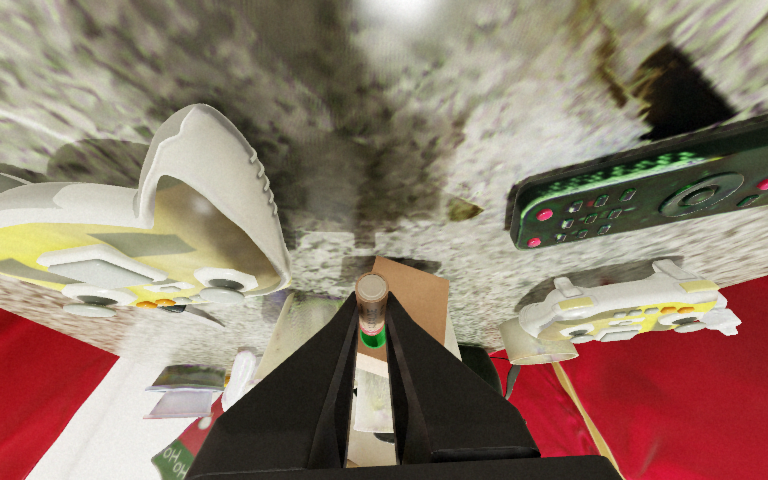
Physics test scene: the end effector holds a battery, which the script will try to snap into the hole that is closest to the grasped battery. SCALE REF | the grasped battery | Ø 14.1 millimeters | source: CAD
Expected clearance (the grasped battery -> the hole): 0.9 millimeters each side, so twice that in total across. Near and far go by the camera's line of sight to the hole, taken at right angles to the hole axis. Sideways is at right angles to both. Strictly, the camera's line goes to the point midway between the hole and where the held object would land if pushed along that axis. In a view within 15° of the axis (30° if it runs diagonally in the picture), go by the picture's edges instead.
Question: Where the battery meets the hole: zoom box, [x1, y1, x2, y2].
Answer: [340, 280, 440, 380]
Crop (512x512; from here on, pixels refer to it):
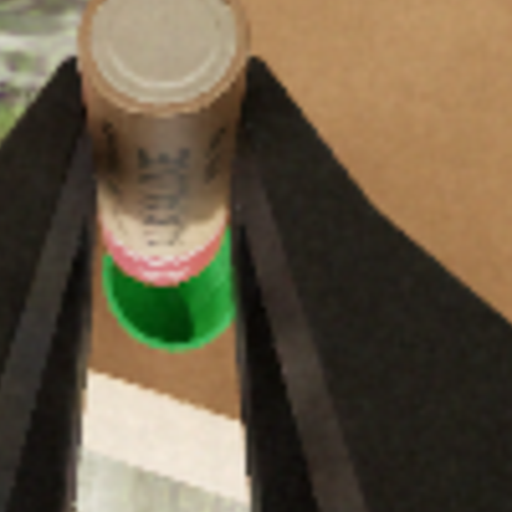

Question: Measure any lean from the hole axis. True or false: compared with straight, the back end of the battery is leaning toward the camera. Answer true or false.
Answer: true

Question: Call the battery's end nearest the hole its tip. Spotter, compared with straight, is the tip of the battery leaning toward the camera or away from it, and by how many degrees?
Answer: Away from the camera, 5°

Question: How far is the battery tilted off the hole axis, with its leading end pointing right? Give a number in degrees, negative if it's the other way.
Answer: +8

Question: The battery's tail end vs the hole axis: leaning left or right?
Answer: left
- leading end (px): [163, 224]
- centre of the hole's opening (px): [174, 273]
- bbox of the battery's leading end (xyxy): [103, 165, 224, 288]
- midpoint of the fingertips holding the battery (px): [163, 104]
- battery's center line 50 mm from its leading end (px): [163, 34]
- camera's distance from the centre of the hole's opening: 15.2 cm
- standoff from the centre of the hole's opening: 10.5 mm
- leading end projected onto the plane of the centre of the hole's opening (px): [149, 251]
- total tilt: 10°
